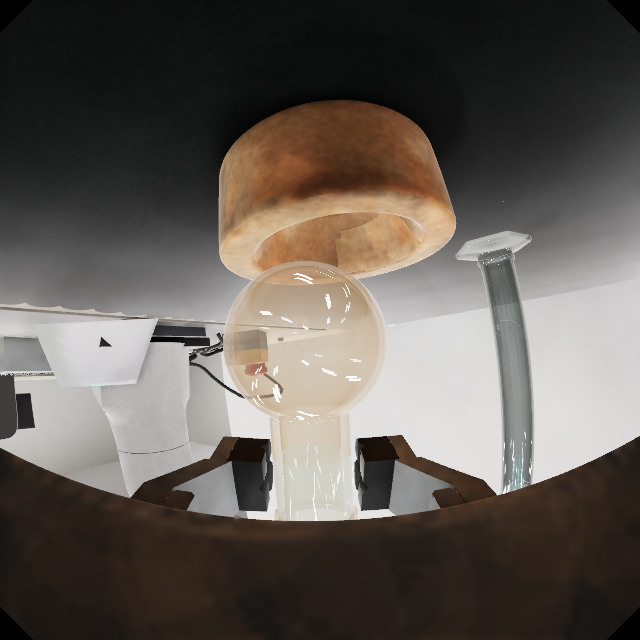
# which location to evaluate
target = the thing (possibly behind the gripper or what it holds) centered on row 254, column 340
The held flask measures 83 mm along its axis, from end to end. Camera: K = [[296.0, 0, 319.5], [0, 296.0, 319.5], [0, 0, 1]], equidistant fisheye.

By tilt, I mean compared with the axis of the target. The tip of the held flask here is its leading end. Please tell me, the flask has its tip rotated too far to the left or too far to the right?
Too far to the right.
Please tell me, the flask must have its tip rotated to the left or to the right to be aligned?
To the left.
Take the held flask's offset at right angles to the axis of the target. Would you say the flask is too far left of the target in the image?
Yes
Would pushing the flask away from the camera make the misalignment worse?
No
